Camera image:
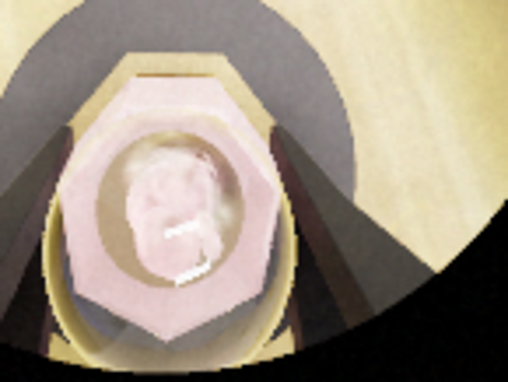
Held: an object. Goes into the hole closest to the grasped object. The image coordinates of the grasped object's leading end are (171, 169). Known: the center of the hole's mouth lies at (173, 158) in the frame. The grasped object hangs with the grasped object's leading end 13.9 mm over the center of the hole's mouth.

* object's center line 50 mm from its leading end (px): (172, 248)
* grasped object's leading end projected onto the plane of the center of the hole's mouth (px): (170, 162)
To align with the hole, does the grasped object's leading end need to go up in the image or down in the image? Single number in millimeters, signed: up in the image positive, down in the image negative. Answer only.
0.9
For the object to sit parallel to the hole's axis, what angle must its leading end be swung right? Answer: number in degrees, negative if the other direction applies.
-0.8
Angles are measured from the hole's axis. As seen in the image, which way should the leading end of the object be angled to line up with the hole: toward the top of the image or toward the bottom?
bottom
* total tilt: 6.4 deg
